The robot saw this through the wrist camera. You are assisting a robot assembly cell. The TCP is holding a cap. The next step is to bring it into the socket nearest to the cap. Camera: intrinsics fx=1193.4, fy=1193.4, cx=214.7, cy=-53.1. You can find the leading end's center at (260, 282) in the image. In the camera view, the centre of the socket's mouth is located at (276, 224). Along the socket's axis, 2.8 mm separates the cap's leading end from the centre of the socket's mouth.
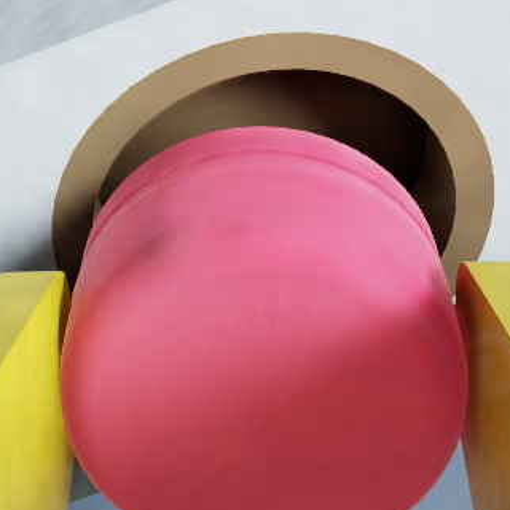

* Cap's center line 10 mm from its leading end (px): (261, 358)

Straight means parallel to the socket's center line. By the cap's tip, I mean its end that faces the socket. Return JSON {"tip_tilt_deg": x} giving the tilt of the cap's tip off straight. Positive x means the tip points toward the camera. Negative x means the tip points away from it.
{"tip_tilt_deg": -8}
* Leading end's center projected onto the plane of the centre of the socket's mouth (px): (255, 261)
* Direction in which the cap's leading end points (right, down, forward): [0.02, -0.34, 0.94]
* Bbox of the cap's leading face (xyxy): [82, 124, 438, 425]
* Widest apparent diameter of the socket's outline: 366 px
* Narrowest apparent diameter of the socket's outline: 286 px

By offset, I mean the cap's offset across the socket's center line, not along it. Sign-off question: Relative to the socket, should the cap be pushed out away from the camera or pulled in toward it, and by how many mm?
In toward the camera, 3.6 mm

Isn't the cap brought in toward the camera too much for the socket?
No

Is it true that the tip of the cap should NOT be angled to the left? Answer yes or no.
no

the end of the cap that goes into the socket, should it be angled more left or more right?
left
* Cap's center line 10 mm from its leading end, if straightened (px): (277, 369)
